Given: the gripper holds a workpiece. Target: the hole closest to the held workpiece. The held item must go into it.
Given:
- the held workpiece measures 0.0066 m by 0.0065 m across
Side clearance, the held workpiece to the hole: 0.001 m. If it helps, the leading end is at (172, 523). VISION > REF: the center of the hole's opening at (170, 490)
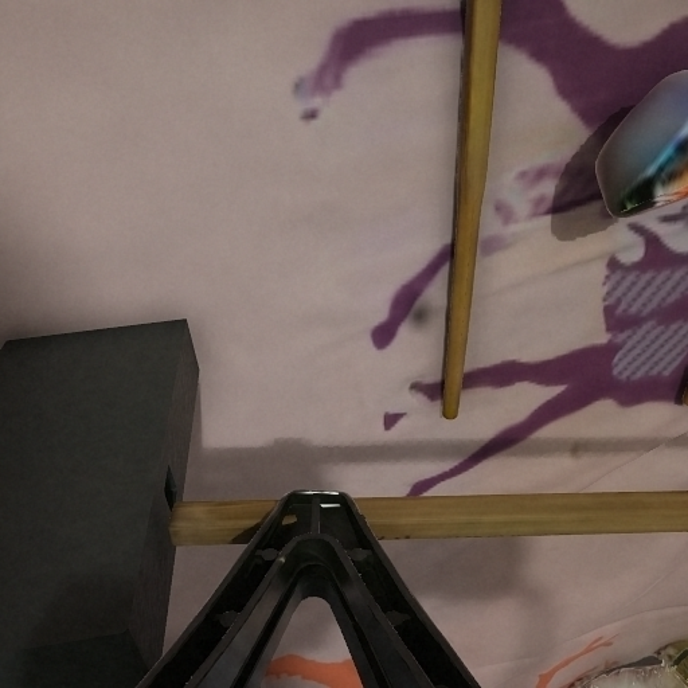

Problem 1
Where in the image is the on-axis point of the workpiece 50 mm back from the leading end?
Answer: (419, 518)

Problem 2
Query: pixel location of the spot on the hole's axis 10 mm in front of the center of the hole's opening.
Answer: (216, 483)

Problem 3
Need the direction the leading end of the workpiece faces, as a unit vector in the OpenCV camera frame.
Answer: [-1.00, 0.00, -0.06]

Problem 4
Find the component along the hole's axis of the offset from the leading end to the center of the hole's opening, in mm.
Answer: 2.2 mm

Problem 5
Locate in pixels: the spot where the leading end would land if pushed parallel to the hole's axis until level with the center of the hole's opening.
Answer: (161, 525)

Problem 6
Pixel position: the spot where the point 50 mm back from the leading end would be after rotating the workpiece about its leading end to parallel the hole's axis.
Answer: (416, 486)

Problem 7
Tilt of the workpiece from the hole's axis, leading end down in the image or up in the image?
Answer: Up

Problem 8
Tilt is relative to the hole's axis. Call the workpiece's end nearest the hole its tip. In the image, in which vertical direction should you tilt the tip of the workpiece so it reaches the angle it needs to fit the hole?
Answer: Down

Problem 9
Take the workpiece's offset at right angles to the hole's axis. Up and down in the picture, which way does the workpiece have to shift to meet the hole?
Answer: Up

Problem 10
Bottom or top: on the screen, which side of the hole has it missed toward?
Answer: bottom

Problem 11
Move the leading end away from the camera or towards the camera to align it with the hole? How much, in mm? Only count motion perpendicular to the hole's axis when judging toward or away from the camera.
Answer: Away, 9.8 mm

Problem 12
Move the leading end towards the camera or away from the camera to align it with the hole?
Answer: Away
